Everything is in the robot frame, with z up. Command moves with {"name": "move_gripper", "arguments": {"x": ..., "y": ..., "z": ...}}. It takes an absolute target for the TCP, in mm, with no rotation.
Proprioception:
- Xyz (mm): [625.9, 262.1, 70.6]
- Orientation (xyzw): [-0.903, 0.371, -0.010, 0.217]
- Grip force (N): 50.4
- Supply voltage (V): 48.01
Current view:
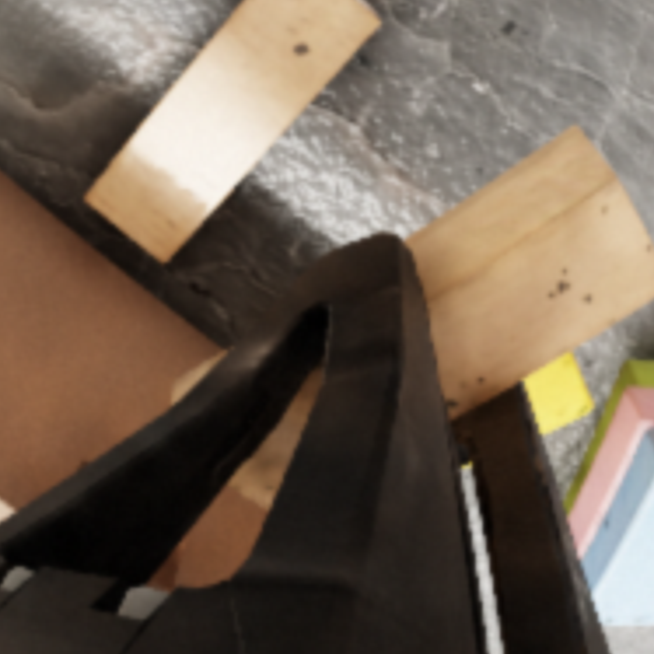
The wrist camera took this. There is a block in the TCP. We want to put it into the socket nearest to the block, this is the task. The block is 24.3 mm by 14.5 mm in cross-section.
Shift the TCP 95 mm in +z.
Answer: {"name": "move_gripper", "arguments": {"x": 625.9, "y": 262.1, "z": 165.6}}
